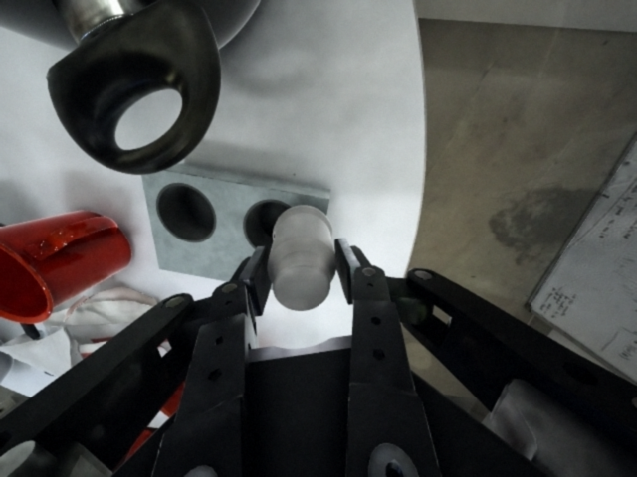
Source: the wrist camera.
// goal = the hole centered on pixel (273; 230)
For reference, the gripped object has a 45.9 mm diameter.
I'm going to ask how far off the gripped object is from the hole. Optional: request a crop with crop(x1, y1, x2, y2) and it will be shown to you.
crop(210, 150, 390, 330)
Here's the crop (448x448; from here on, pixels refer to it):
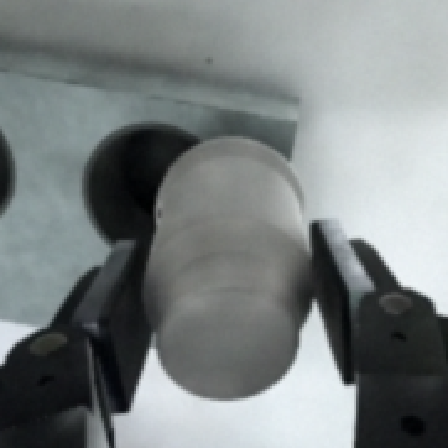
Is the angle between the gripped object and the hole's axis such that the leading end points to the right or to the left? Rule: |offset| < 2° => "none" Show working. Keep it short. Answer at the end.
Leading end at (231, 207)
50 mm back along its center line: (233, 290)
If it were straight, that would be at (196, 289)
The difference has a component of 35.7 px to the right
At about 4.49 px/mm, that's 35.7 / 4.49 = 8.0 mm
Its back end leans asin(8.0 / 50) = 9° that way, so its leading end points to the left
Answer: left
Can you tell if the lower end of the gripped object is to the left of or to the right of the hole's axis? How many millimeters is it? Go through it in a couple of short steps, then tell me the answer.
Leading end at (231, 207), hole at (157, 199)
Gap along the axis ≈ 5.3 mm
Pushed straight in, it lands at (234, 201)
Its miss has a component of 77.0 px to the right
Scale that way ≈ 3.01 px/mm
Offset = 77.0 / 3.01 = 25.6 mm
Answer: right, 25.6 mm
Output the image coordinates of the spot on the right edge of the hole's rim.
(228, 201)
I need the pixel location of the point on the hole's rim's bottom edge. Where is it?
(163, 263)
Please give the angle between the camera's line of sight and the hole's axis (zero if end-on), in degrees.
27°
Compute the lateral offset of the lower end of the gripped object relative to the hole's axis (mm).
25.6 mm
